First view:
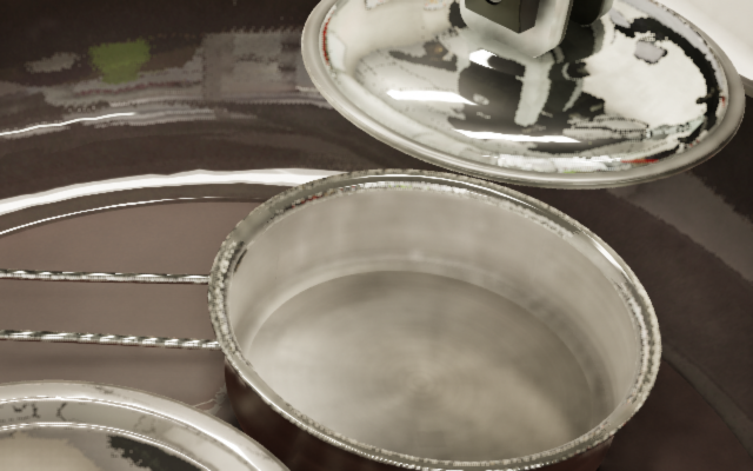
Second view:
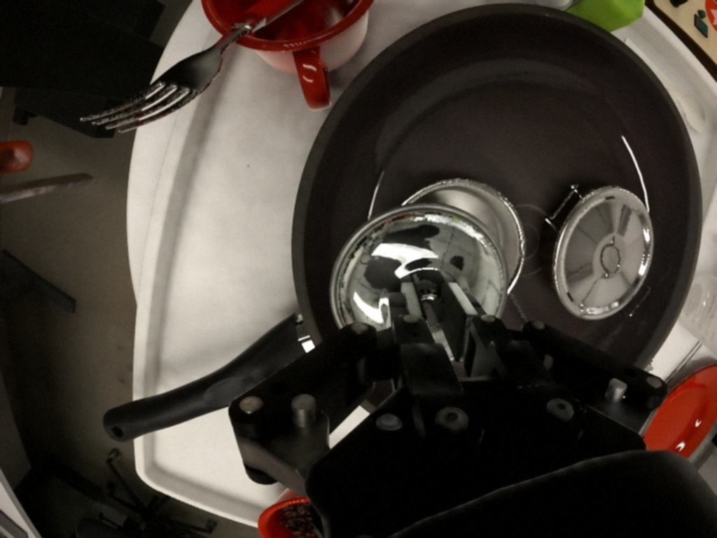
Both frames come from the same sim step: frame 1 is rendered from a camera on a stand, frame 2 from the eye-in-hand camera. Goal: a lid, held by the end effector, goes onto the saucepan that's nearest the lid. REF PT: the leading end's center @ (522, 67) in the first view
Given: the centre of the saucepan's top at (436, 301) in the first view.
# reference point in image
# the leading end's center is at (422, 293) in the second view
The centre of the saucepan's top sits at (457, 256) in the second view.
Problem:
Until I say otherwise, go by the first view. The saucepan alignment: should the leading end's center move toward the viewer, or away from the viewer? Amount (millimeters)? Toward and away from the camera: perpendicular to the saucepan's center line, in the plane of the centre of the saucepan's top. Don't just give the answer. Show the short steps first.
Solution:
The first view: leading end at (522, 67), saucepan at (436, 301)
The second view: leading end at (422, 293), saucepan at (457, 256)
Let g be the gap along the axis, d the offset away from the first view's camera, and s the offset to the right in the first view
s ≈ 7.7 mm
In the first view it looks 52.8 mm out along the axis: 0.77 g + 0.64 d - 0.01 s = 52.8
In the second view it looks -26.0 mm across the axis (right is positive): -0.95 d + 0.32 s = -26.0
Solving: g = 43.8 mm, d = 30.0 mm
Final answer: 30.0 mm toward

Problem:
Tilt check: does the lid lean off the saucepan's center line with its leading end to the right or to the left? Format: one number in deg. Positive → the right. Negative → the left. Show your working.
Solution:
Leading end at (522, 67)
10 mm back along its center line: (529, 26)
If it were straight, that would be at (530, 26)
The difference has a component of 1.5 px to the left
At about 4.78 px/mm, that's 1.5 / 4.78 = 0.3 mm
Its tail end leans asin(0.3 / 10) = 2° that way, so its leading end points to the right
Final answer: 2

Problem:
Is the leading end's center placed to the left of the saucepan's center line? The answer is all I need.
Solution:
No

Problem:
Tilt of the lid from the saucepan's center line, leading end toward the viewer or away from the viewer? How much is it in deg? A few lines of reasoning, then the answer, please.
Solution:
Leading end at (522, 67)
10 mm back along its center line: (529, 26)
If it were straight, that would be at (530, 26)
The difference has a component of 0.4 px away from the viewer
At about 2.28 px/mm, that's 0.4 / 2.28 = 0.2 mm
Its tail end leans asin(0.2 / 10) = 1° that way, so its leading end points toward the viewer
Final answer: 1° toward
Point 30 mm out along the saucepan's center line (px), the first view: (458, 190)
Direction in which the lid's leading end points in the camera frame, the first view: [-0.10, 0.80, 0.59]
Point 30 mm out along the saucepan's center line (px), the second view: (471, 271)
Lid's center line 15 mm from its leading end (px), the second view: (427, 306)
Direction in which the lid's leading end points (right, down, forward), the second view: [0.00, -0.35, 0.94]
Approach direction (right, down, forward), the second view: [0.00, -0.31, 0.95]
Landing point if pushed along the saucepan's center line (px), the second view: (410, 266)
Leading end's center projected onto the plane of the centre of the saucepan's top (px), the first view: (487, 228)

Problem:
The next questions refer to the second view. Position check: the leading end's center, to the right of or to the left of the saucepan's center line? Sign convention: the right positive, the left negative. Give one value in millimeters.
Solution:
-30.2

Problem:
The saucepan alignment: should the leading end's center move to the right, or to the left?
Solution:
Right

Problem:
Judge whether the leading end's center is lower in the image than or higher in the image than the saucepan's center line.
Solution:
Lower
